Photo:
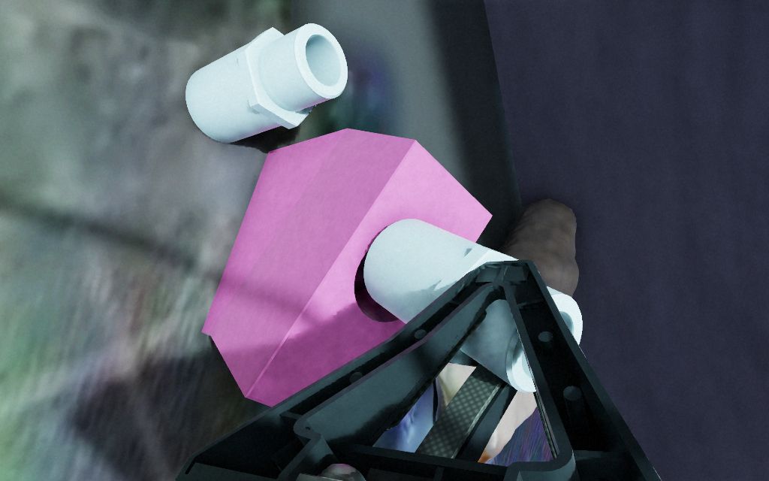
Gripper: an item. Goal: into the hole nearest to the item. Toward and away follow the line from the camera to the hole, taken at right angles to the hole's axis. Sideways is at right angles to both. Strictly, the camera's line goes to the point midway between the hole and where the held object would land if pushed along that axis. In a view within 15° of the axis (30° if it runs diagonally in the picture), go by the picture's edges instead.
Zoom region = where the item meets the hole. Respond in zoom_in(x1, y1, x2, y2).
zoom_in(310, 130, 550, 370)
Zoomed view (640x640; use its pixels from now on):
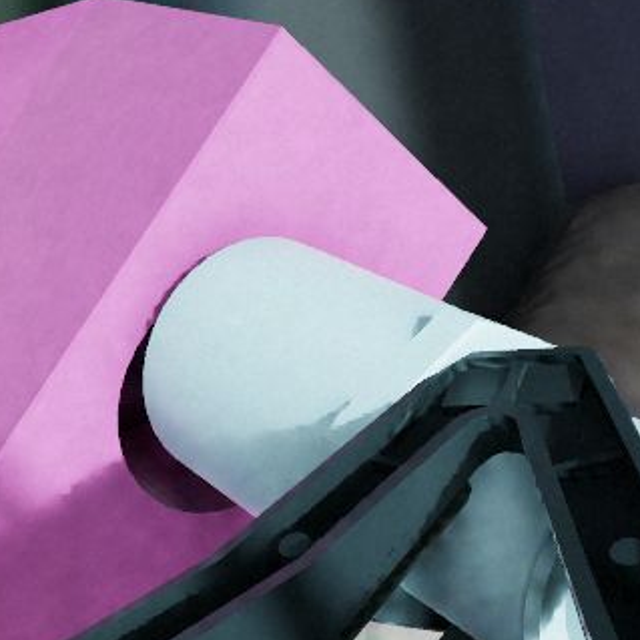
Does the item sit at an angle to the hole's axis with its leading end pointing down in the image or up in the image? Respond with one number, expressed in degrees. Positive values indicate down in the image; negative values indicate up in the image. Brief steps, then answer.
Leading end at (249, 357)
30 mm back along its center line: (406, 445)
If it were straight, that would be at (406, 442)
The difference has a component of 2.7 px down in the image
At about 9.4 px/mm, that's 2.7 / 9.4 = 0.3 mm
Its rear end leans asin(0.3 / 30) = 1° that way, so its leading end points up in the image
So: -1
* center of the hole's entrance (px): (228, 395)
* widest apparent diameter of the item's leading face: 250 px
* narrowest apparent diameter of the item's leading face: 192 px
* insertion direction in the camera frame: [-0.52, -0.27, 0.81]
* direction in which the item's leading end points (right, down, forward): [-0.52, -0.28, 0.81]
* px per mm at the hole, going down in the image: 7.9
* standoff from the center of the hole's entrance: 2.4 mm
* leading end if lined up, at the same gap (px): (238, 401)
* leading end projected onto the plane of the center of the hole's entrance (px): (239, 351)
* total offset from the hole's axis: 5.9 mm
